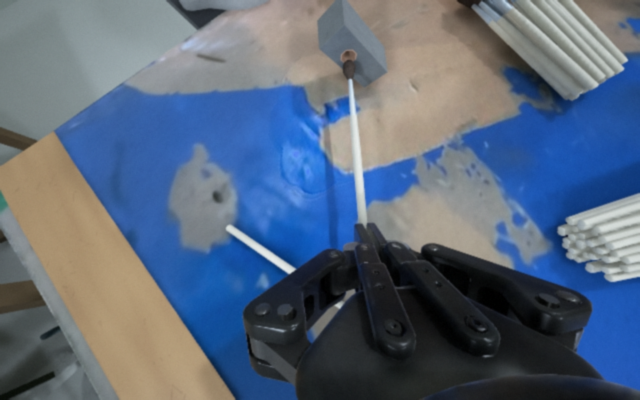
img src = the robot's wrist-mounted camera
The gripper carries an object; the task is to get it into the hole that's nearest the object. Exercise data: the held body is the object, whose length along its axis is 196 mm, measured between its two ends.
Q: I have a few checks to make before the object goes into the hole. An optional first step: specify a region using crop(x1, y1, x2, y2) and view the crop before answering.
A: crop(310, 10, 410, 110)
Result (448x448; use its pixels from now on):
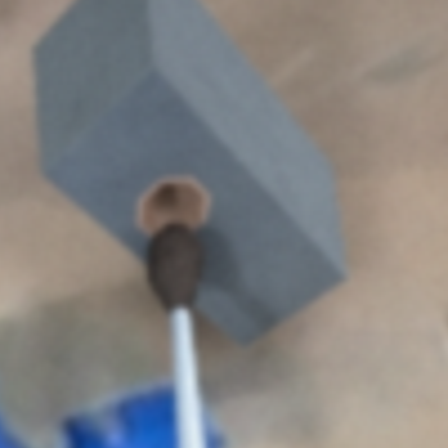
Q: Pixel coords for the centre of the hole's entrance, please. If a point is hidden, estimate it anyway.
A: [172, 209]
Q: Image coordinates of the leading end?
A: [172, 234]
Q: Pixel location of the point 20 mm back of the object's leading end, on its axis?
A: [179, 314]
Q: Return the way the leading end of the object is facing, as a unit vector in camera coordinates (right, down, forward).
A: [-0.05, -0.98, 0.21]
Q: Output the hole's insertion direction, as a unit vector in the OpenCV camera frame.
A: [-0.05, -0.98, 0.22]
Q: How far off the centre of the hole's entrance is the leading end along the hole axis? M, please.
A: 0.002 m
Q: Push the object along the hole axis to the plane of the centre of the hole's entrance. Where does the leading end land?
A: [171, 224]
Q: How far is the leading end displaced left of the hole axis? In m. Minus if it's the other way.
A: 0.001
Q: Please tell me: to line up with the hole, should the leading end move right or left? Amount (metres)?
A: 0.001 m right
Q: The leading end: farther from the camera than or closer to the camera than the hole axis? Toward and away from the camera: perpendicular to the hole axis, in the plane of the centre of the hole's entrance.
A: farther
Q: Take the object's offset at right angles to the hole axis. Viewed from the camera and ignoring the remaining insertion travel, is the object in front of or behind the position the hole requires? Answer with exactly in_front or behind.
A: behind
